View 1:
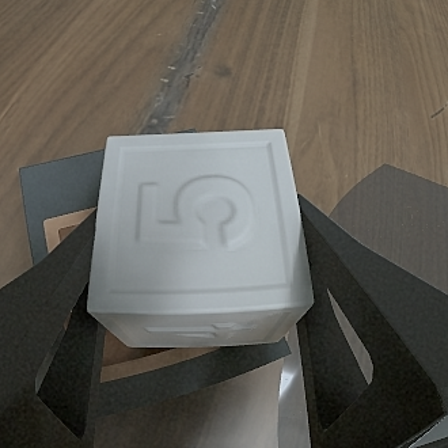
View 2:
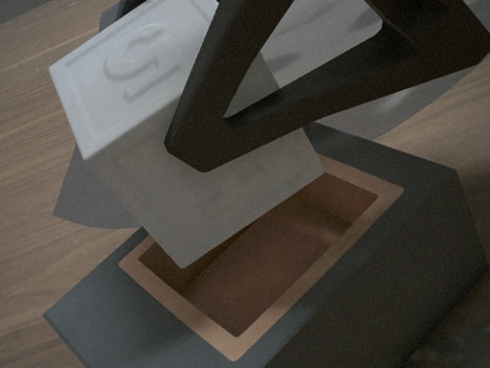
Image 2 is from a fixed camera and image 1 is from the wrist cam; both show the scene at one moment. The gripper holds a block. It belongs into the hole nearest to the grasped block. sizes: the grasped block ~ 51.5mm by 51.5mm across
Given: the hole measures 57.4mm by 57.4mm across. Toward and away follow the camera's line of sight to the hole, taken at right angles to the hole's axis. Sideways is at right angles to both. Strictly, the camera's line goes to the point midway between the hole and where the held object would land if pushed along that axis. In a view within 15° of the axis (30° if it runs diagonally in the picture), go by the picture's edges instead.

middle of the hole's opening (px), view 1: (145, 278)
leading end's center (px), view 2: (224, 174)
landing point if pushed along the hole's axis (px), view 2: (236, 194)
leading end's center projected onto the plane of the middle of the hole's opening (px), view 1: (198, 284)
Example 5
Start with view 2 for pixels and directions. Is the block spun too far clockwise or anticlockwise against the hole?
clockwise
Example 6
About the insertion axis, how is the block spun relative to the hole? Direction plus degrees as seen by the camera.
CW 18°
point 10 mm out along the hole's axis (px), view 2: (236, 206)
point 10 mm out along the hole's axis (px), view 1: (145, 270)
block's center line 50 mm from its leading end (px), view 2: (143, 59)
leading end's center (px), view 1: (201, 278)
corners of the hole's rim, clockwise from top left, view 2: (135, 259), (261, 145), (381, 195), (236, 340)
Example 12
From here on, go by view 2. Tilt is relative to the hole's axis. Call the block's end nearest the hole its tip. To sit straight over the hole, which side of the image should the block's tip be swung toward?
Left
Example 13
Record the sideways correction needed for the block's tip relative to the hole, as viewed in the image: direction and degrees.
Left, 3°
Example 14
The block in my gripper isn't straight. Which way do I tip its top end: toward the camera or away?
Away from the camera.
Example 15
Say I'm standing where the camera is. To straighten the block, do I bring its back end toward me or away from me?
Away
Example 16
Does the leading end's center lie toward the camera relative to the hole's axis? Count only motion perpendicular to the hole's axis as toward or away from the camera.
no
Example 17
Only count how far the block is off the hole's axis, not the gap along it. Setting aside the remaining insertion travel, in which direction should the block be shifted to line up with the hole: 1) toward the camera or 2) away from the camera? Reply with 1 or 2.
1
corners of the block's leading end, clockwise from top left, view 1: (134, 217), (265, 212), (279, 342), (126, 347)
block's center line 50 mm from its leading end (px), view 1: (197, 213)
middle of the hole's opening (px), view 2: (250, 229)
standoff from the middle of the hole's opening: 9.0 mm
